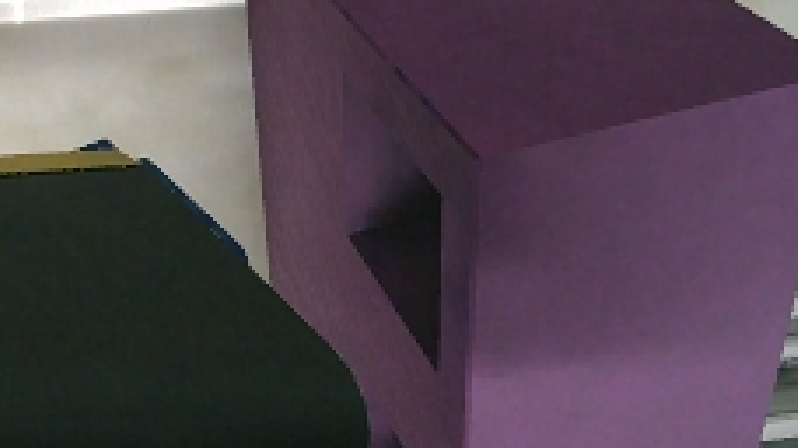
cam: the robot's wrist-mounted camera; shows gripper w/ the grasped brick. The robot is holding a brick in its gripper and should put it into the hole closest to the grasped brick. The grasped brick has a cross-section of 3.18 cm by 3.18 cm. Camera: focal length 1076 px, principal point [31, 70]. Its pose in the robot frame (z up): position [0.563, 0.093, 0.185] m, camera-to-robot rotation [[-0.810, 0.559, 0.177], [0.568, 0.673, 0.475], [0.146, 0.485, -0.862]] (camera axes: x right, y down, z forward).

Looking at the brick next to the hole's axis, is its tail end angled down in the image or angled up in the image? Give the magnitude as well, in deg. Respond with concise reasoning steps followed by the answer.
Leading end at [186, 265]
10 mm back along its center line: [131, 289]
If it were straight, that would be at [122, 280]
The difference has a component of 10.9 px down in the image
At about 6.86 px/mm, that's 10.9 / 6.86 = 1.6 mm
Its tail end leans asin(1.6 / 10) = 9° that way, so its leading end points up in the image
=> 9 degrees down
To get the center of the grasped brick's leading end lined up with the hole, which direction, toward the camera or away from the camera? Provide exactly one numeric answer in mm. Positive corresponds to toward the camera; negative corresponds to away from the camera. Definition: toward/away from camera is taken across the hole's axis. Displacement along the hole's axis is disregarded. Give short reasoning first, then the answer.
Leading end at [186, 265], hole at [388, 218]
Gap along the axis ≈ 30.2 mm
Pushed straight in, it lands at [378, 219]
Its miss has a component of 10.2 px away from the camera
Scale that way ≈ 2.12 px/mm
Offset = 10.2 / 2.12 = 4.8 mm
=> 4.8
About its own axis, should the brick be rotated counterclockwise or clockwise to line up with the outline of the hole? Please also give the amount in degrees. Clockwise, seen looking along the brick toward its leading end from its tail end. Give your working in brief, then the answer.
Across its leading end, its midline runs from [135, 213] to [243, 323]
Matched to the hole, that would run from [135, 221] to [244, 314]
So it's rolled about 7° clockwise
=> 7 degrees counterclockwise
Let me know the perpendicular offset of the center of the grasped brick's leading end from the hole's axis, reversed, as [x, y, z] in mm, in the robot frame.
[-1.3, -2.8, 3.7]
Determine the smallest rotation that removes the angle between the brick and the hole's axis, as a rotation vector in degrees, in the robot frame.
[9, 20, 7]
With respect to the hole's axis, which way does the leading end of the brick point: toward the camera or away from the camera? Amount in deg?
21 degrees away
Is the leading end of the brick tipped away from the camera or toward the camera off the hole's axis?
Away
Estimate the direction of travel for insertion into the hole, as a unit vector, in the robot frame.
[-0.91, 0.42, 0.00]
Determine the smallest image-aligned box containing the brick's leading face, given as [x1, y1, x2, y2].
[131, 147, 254, 385]
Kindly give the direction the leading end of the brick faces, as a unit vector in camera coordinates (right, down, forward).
[0.86, -0.28, 0.42]
